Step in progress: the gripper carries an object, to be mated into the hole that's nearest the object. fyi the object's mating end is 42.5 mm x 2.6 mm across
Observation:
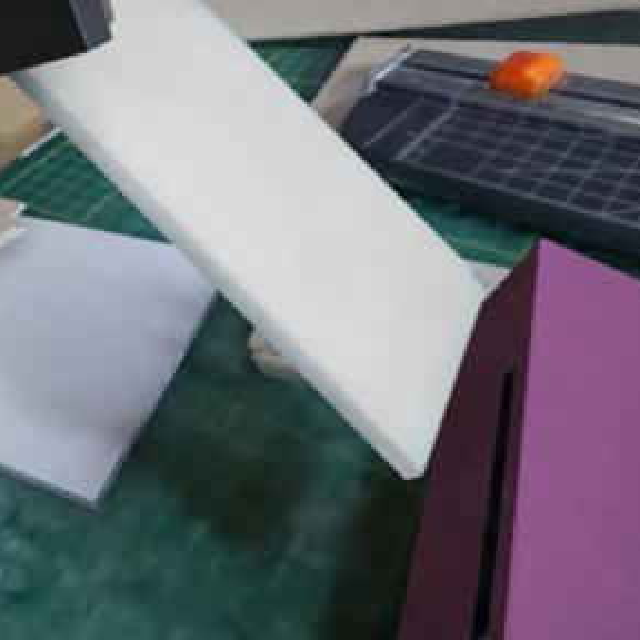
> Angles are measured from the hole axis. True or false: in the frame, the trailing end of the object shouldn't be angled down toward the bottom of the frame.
False
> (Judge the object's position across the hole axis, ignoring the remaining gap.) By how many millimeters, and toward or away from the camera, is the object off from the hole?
2 mm toward the camera.
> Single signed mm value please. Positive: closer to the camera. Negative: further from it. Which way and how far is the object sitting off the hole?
2
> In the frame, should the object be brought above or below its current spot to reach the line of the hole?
Below
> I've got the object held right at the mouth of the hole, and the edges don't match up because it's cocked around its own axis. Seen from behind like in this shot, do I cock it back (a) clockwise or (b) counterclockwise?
a
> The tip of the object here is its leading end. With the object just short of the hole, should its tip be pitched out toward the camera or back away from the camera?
Out toward the camera
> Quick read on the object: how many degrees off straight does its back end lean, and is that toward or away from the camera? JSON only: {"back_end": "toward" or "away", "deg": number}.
{"back_end": "toward", "deg": 10}
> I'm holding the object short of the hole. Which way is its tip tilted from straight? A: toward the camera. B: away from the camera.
B
